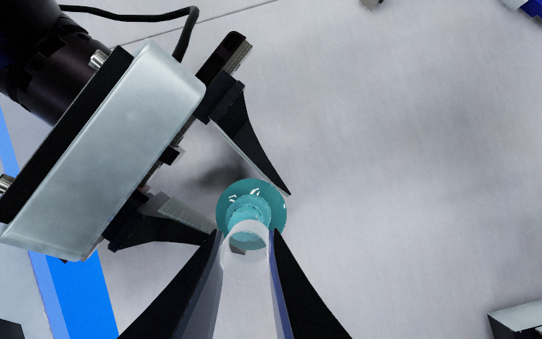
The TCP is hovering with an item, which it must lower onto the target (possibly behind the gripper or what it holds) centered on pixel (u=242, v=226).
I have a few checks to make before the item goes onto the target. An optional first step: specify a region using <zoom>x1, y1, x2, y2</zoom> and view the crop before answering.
<zoom>190, 200, 290, 300</zoom>
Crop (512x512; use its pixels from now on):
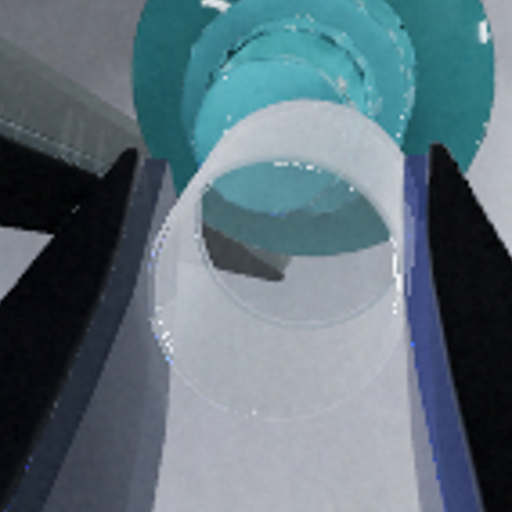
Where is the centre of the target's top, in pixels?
(271, 136)
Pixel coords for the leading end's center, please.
(306, 213)
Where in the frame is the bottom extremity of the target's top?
(270, 216)
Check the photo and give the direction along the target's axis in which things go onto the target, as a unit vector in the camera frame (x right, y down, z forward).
[0.02, 0.03, 1.00]
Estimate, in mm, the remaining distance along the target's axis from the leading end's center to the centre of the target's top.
Hard to tell when looking along the axis: roughly 0 to 4 mm. A look from the side would settle it.
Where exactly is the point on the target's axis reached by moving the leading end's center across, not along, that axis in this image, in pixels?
(268, 140)
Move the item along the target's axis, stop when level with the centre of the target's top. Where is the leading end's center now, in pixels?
(308, 208)
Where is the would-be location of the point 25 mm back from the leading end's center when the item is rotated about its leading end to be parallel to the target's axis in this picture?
(273, 293)
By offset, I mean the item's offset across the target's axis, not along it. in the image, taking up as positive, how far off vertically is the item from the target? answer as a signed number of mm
-6.6 mm
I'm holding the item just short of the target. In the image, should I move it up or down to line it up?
up
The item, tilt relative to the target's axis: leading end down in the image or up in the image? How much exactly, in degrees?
down, 1 degree
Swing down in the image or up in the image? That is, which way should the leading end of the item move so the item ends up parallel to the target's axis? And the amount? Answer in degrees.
up, 1 degree
